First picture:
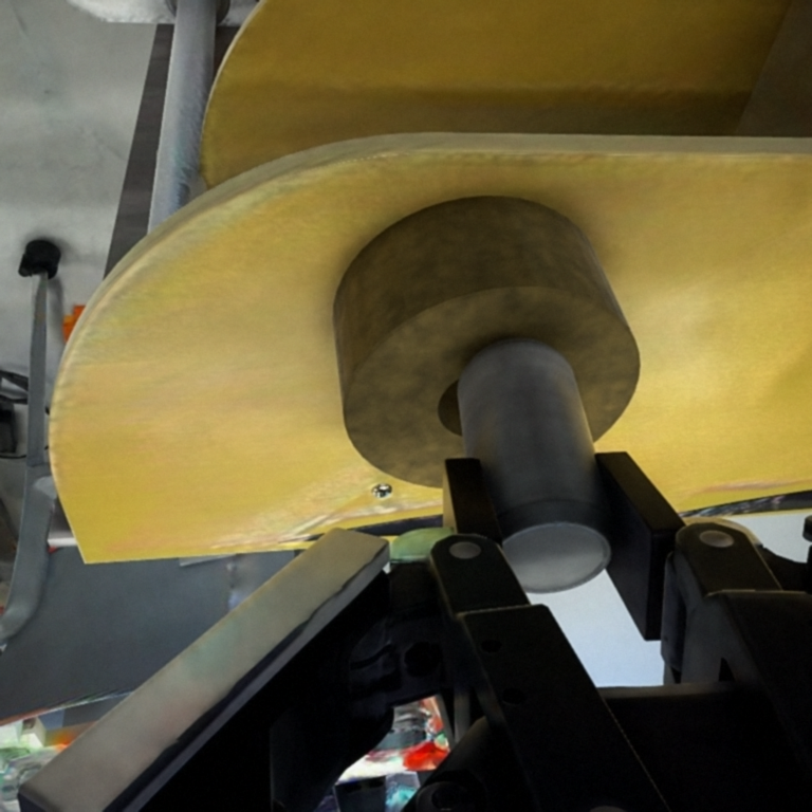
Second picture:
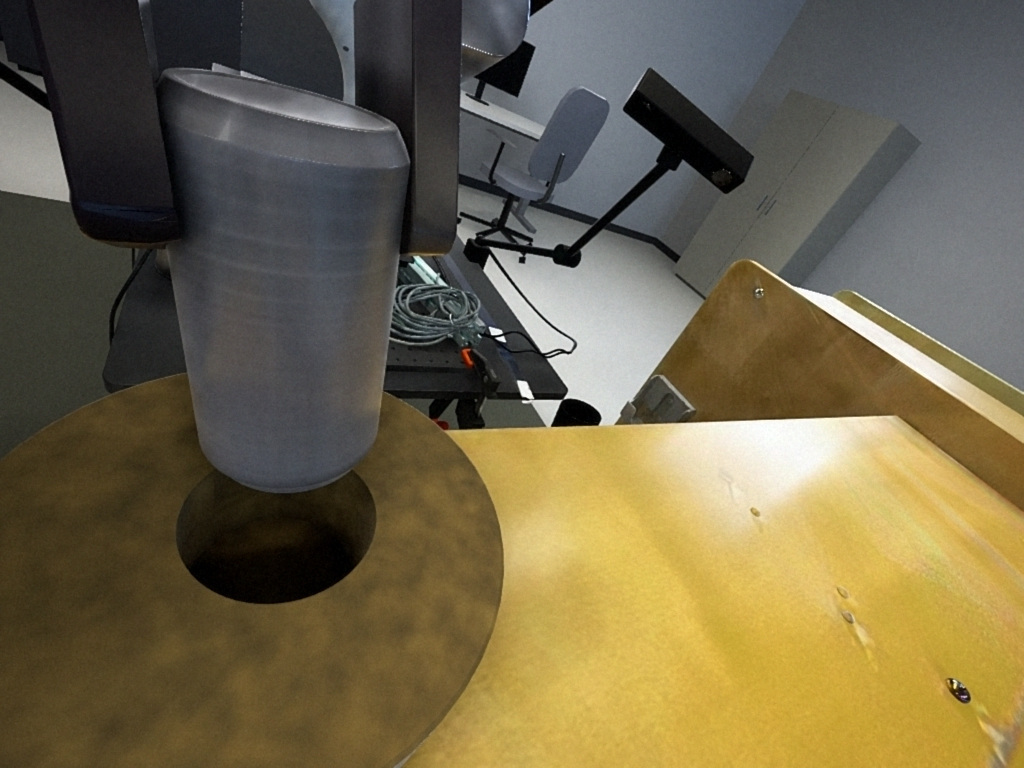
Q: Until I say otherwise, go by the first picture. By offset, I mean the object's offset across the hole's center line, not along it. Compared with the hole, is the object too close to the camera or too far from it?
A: Too close
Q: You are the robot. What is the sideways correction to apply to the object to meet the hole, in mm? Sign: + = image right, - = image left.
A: -7 mm
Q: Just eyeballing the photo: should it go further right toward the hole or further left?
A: It should go further left.
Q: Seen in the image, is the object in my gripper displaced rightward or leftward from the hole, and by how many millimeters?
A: Rightward, 7 mm
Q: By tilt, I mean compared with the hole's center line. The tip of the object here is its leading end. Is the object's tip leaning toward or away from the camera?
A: It's leaning away from the camera.
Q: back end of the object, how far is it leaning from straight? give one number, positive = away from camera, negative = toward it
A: -7°
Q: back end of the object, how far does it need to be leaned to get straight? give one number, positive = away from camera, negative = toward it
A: +7°
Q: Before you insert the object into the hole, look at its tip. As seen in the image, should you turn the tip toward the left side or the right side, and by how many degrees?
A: The left side, 4 degrees
